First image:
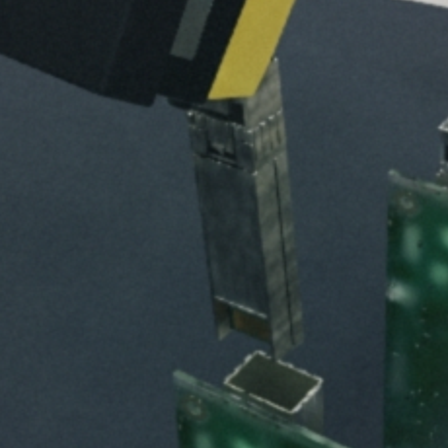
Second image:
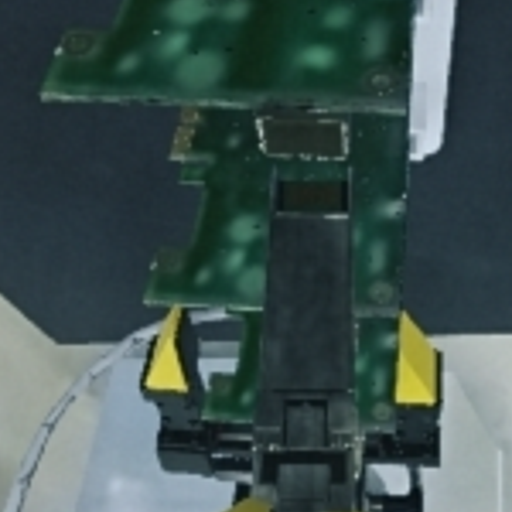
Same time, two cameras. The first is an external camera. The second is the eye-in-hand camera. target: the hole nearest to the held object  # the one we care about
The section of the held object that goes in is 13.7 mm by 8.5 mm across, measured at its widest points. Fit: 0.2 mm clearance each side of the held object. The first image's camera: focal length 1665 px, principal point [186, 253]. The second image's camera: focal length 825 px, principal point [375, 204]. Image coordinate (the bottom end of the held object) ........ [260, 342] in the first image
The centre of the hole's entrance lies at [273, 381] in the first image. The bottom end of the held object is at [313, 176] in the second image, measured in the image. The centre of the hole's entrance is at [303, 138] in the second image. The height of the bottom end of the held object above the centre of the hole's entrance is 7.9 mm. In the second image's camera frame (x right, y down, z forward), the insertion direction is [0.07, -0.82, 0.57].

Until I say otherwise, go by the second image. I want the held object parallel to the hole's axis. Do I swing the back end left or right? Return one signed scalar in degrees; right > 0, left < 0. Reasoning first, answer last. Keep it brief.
Leading end at [313, 176]
50 mm back along its center line: [304, 476]
If it were straight, that would be at [272, 473]
The difference has a component of 32.0 px right
At about 7.42 px/mm, that's 32.0 / 7.42 = 4.3 mm
Its back end leans asin(4.3 / 50) = 5° that way, so its leading end points left
Final answer: -5

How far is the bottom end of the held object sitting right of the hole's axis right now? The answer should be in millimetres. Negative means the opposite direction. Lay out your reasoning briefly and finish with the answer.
Leading end at [313, 176], hole at [303, 138]
Gap along the axis ≈ 7.9 mm
Pushed straight in, it lands at [318, 140]
Its miss has a component of 15.8 px right
Scale that way ≈ 5.75 px/mm
Offset = 15.8 / 5.75 = 2.7 mm
Final answer: +2.7
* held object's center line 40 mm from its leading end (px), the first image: [238, 149]
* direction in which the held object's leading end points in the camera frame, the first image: [0.11, 0.82, 0.56]
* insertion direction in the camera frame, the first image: [0.06, 0.78, 0.62]
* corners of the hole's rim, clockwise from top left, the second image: [259, 118], [341, 122], [344, 157], [266, 154]
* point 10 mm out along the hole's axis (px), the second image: [296, 184]
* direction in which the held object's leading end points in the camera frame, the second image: [-0.02, -0.83, 0.56]
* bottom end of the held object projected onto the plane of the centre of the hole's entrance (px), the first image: [261, 375]
